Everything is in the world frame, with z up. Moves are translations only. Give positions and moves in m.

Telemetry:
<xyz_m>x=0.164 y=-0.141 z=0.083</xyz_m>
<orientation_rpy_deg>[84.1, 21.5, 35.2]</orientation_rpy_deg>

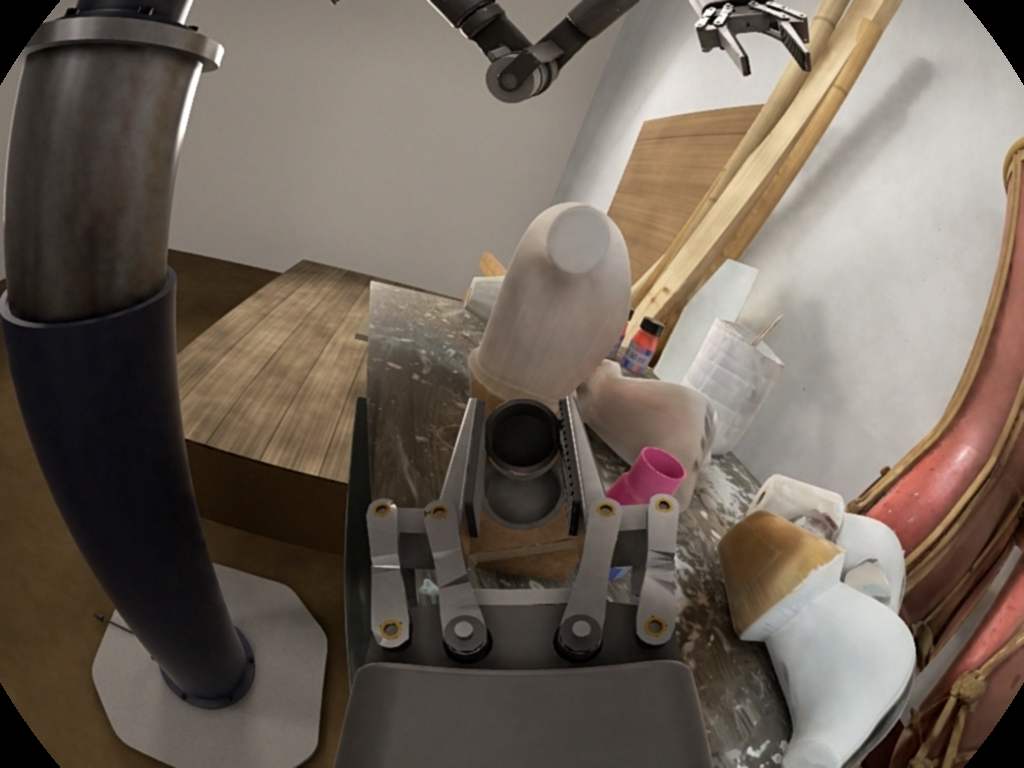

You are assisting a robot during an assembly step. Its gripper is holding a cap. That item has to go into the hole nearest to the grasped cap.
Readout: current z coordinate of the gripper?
0.083
